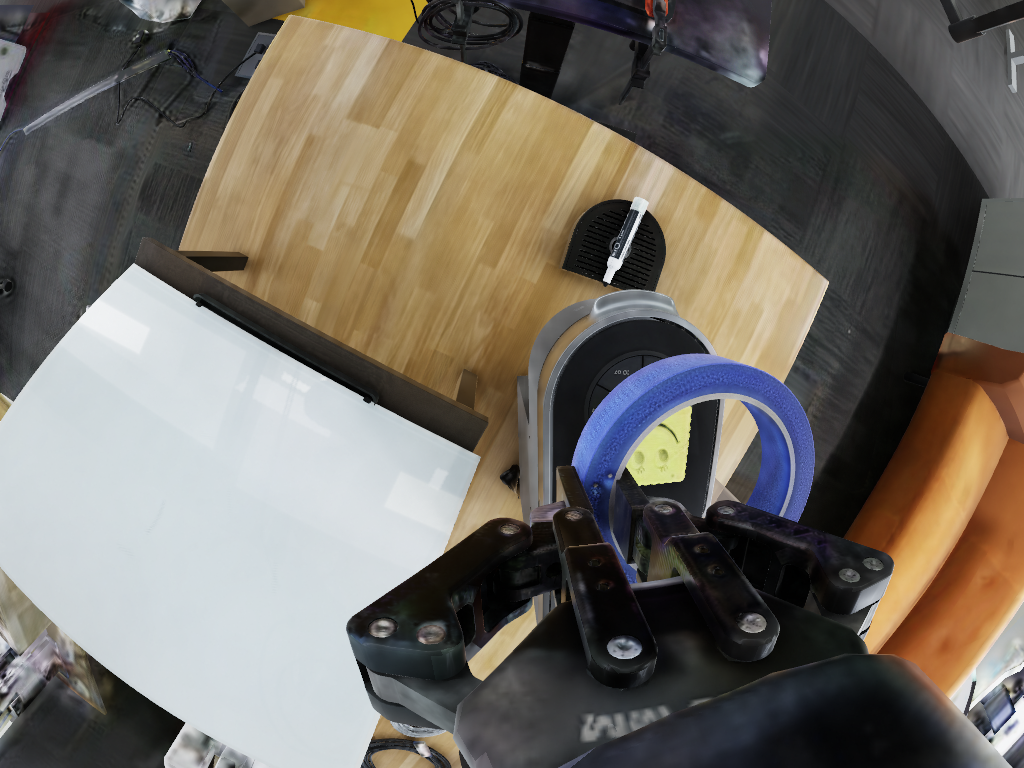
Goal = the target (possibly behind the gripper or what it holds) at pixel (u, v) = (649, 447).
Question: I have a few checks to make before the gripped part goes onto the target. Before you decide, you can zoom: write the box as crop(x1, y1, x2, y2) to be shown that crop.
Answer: crop(560, 280, 920, 640)
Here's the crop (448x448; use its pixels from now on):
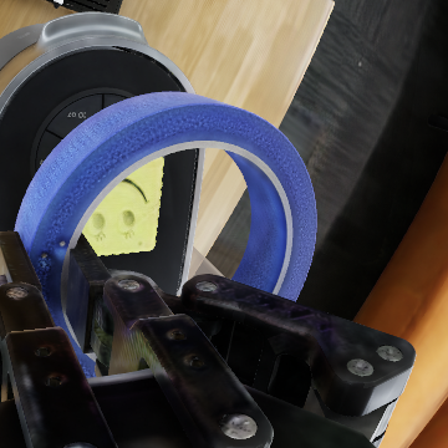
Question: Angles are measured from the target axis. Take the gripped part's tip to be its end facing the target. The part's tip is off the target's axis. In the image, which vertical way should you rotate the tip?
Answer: Up
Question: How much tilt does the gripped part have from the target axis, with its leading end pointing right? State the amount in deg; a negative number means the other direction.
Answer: 1
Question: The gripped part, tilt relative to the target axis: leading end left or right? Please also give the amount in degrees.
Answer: 1° right
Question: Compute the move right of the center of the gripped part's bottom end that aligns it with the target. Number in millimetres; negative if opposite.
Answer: 8
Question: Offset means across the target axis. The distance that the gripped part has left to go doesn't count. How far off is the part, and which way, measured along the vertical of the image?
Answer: 16 mm toward the top
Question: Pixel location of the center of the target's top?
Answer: (111, 208)
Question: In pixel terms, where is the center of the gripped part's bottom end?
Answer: (157, 240)
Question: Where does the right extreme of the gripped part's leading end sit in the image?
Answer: (277, 230)
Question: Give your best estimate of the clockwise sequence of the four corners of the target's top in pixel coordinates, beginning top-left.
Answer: (61, 160), (165, 154), (155, 251), (56, 261)
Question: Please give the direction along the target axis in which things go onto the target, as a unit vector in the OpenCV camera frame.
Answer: [-0.04, -0.25, 0.97]
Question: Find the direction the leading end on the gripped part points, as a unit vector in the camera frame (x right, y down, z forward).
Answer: [-0.02, -0.20, 0.98]
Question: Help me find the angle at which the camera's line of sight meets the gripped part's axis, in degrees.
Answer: 33
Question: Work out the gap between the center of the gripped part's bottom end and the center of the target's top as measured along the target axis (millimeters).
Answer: 69
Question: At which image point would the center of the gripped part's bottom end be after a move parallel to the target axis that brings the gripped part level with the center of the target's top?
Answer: (98, 176)
